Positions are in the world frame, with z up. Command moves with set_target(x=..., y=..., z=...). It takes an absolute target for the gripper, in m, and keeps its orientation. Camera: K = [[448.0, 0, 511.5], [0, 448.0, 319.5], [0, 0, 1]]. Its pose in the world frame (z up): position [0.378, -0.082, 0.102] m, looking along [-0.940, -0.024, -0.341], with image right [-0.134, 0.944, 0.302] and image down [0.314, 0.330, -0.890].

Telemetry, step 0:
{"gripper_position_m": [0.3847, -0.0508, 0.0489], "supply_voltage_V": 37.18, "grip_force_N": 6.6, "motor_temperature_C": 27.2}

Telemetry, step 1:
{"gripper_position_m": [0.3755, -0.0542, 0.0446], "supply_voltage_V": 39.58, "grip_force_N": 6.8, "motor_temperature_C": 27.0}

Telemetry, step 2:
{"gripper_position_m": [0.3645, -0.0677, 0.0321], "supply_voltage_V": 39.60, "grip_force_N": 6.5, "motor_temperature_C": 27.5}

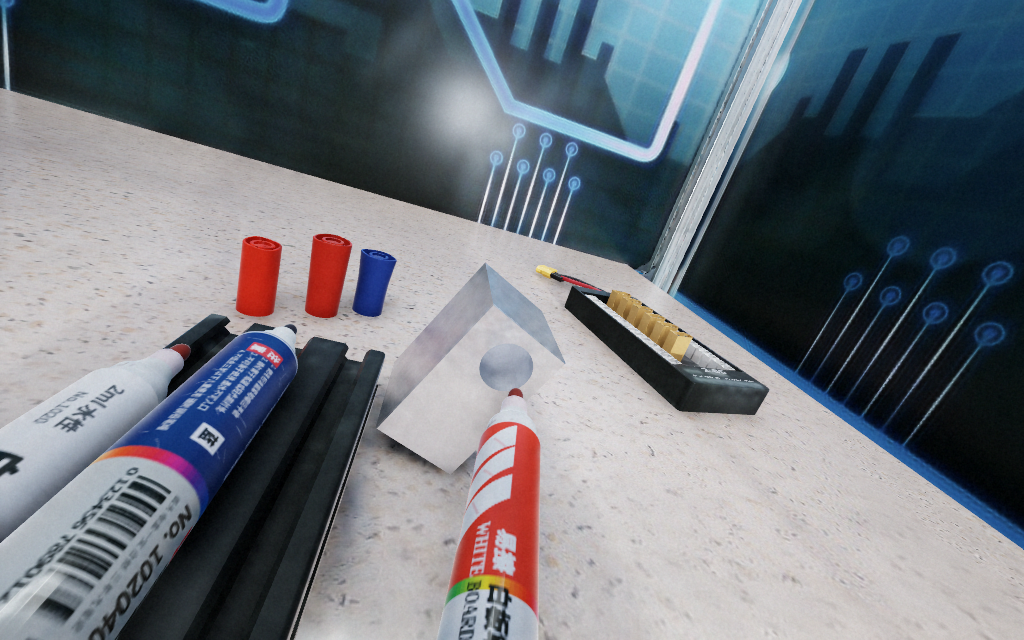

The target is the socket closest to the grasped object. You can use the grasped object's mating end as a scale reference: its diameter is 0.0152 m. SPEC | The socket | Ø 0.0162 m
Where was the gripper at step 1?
[0.3755, -0.0542, 0.0446]
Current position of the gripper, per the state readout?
[0.3645, -0.0677, 0.0321]
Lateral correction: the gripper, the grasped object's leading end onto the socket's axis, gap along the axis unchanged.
set_target(x=0.3657, y=-0.0724, z=0.0381)
